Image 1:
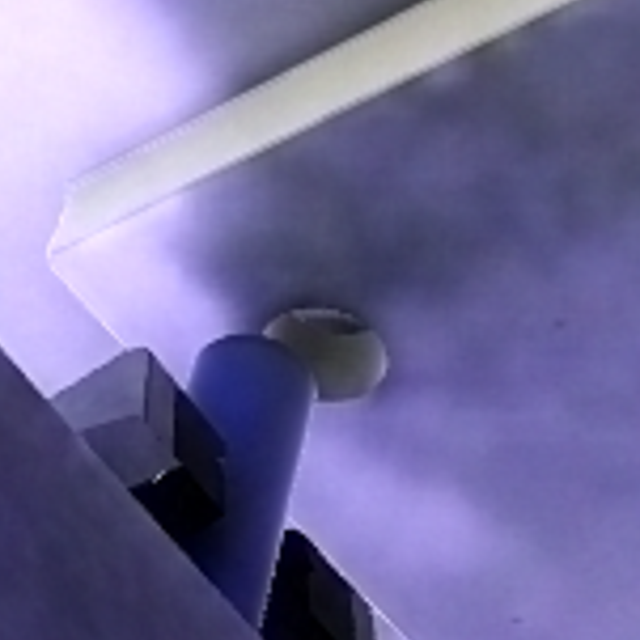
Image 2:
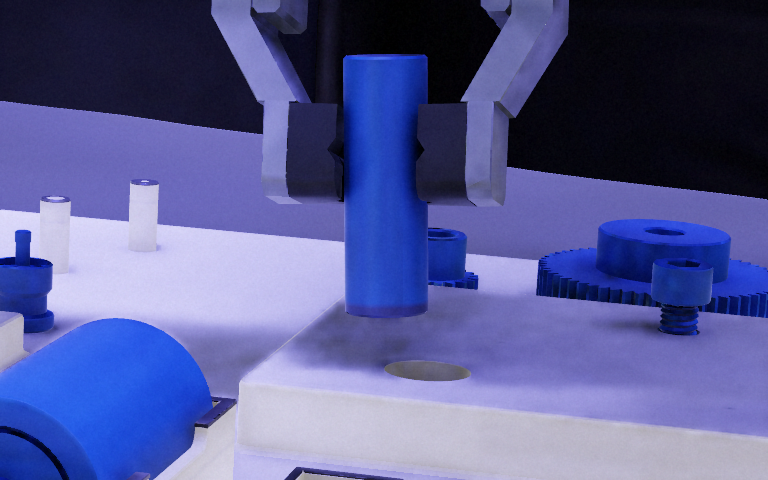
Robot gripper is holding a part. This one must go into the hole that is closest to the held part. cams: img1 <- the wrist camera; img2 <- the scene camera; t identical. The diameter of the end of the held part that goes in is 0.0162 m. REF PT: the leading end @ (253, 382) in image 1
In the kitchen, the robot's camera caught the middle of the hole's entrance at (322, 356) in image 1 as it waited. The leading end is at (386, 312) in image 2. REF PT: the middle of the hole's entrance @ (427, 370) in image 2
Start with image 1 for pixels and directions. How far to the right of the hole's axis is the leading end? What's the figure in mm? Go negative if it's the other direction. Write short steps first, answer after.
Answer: Leading end at (253, 382), hole at (322, 356)
Gap along the axis ≈ 11.3 mm
Pushed straight in, it lands at (269, 322)
Its miss has a component of 60.1 px to the left
Scale that way ≈ 7.62 px/mm
Offset = 60.1 / 7.62 = 7.9 mm
Answer: -7.9

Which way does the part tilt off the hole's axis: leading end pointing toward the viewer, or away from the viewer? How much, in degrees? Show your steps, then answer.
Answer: If it were straight, the part would be seen about 46° from end-on
It's seen about 40° from end-on
Its back end leans 46 - 40 = 6° toward the viewer, so its leading end points away from the viewer
Answer: 6 degrees away

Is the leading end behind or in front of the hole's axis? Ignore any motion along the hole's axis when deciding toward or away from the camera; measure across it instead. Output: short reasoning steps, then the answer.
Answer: Image 1: leading end at (253, 382), hole at (322, 356)
Image 2: leading end at (386, 312), hole at (427, 370)
Let g be the gap along the axis, d the offset away from image 1's camera, and s the offset to the right in image 1
s ≈ -7.9 mm
In image 1 it looks 5.1 mm out along the axis: 0.7 g + 0.71 d + 0.02 s = 5.1
In image 2 it looks 10.6 mm out along the axis: 0.97 g - 0.2 d + 0.13 s = 10.6
Solving: g = 11.2 mm, d = -3.7 mm
Answer: in front

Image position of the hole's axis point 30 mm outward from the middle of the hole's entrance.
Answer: (284, 527)

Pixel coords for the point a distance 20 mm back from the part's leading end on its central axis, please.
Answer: (222, 488)

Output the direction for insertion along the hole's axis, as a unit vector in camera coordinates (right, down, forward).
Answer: [0.18, -0.64, 0.75]

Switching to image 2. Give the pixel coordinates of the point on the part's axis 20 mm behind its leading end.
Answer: (385, 210)

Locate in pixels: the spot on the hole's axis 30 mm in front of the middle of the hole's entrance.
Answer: (436, 219)

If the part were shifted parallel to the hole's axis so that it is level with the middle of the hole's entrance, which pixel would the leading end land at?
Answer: (383, 369)
